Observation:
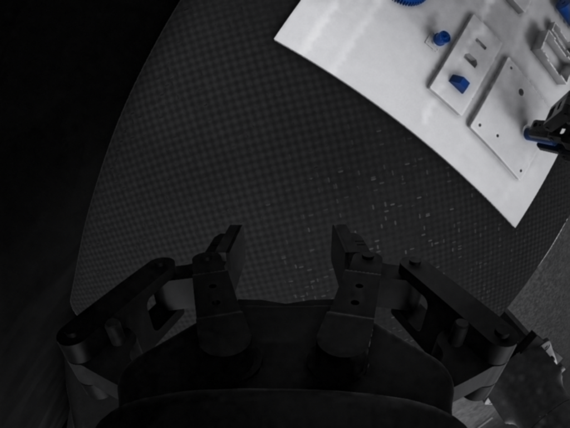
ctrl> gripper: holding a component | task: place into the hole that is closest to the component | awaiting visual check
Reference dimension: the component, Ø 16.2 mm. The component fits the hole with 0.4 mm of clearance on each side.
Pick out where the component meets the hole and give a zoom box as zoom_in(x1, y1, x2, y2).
zoom_in(470, 70, 570, 170)
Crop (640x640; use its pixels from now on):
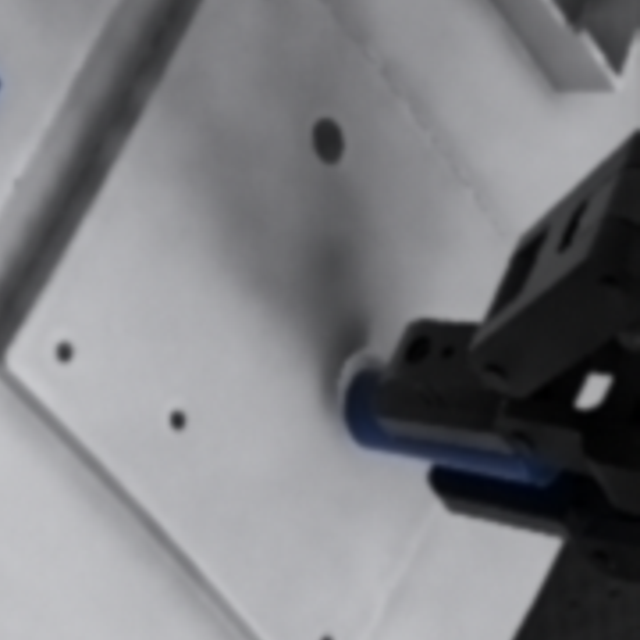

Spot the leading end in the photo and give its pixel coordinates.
(369, 408)

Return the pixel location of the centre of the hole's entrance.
(367, 393)

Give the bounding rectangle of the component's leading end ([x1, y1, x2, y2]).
[342, 366, 396, 449]

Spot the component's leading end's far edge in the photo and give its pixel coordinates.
(396, 412)

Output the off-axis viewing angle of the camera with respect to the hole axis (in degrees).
45 deg

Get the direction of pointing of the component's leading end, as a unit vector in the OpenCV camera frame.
[0.03, -0.32, 0.95]

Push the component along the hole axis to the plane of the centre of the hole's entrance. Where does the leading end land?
(356, 406)

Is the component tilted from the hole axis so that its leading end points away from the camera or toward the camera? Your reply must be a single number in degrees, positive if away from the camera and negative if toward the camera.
0

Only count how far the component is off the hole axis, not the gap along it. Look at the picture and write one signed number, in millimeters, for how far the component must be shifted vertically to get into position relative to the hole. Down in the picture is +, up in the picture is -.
-3 mm

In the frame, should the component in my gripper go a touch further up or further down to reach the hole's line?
up

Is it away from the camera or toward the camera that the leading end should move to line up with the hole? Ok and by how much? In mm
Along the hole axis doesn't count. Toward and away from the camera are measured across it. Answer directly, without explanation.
Away, 3 mm
